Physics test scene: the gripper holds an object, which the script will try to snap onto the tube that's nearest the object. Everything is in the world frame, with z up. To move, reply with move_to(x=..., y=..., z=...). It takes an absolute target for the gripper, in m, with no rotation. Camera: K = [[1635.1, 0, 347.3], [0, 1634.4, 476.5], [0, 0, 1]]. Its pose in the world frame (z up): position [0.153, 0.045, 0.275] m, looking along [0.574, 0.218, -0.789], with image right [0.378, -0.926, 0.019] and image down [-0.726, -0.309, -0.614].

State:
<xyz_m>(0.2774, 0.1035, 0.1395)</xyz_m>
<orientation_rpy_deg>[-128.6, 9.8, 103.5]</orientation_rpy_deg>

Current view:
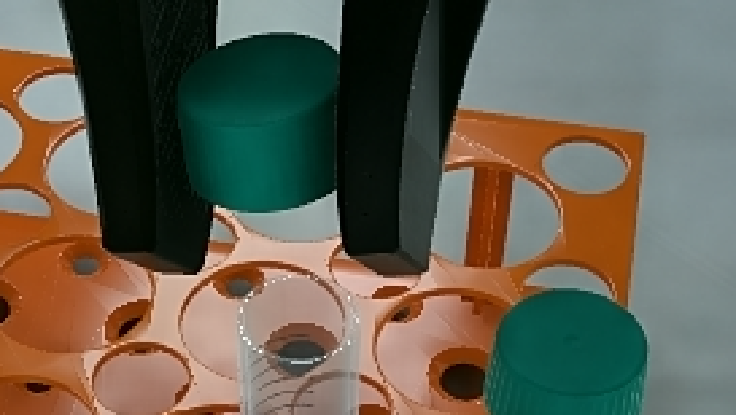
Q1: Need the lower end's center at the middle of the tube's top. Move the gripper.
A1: move_to(x=0.2779, y=0.1010, z=0.1126)
